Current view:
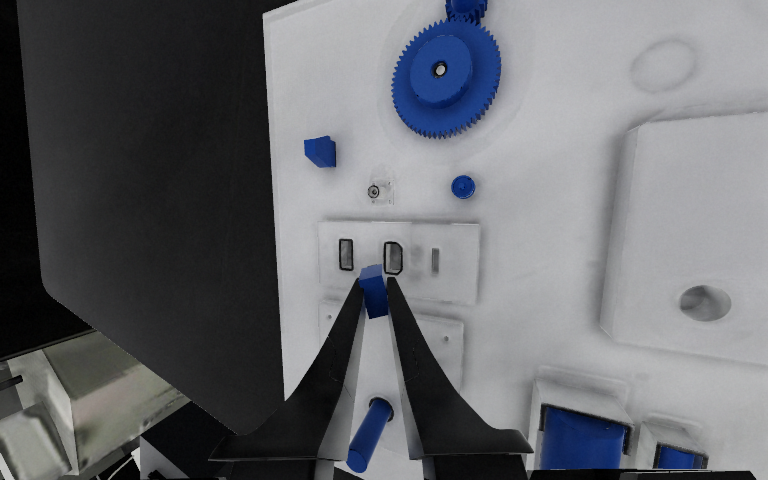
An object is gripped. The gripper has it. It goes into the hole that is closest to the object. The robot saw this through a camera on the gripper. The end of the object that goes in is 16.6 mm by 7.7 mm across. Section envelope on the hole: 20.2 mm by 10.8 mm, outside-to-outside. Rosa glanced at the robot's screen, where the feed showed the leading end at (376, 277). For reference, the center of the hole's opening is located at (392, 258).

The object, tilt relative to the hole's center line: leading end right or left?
left
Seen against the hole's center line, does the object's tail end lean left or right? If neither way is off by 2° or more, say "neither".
right
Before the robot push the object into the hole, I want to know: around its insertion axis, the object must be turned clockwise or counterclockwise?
Clockwise
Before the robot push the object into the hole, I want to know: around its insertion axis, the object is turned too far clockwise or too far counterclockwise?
Too far counterclockwise
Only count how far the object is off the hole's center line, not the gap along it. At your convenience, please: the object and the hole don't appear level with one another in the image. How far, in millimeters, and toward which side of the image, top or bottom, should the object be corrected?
Toward the top, 6.4 mm
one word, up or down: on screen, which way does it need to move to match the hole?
up
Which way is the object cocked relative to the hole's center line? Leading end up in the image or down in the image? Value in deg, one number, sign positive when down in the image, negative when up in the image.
-5
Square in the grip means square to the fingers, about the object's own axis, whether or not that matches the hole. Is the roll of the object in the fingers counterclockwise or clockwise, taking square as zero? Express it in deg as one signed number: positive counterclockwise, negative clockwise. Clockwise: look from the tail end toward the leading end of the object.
13
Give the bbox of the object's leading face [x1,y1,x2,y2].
[367, 264, 385, 291]
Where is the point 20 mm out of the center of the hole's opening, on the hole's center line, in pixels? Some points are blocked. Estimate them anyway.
(382, 264)
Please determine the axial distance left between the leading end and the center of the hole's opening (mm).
26.5
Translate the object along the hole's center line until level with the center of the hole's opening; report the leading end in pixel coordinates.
(391, 267)
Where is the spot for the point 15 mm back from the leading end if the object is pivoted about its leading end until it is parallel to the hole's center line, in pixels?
(365, 285)
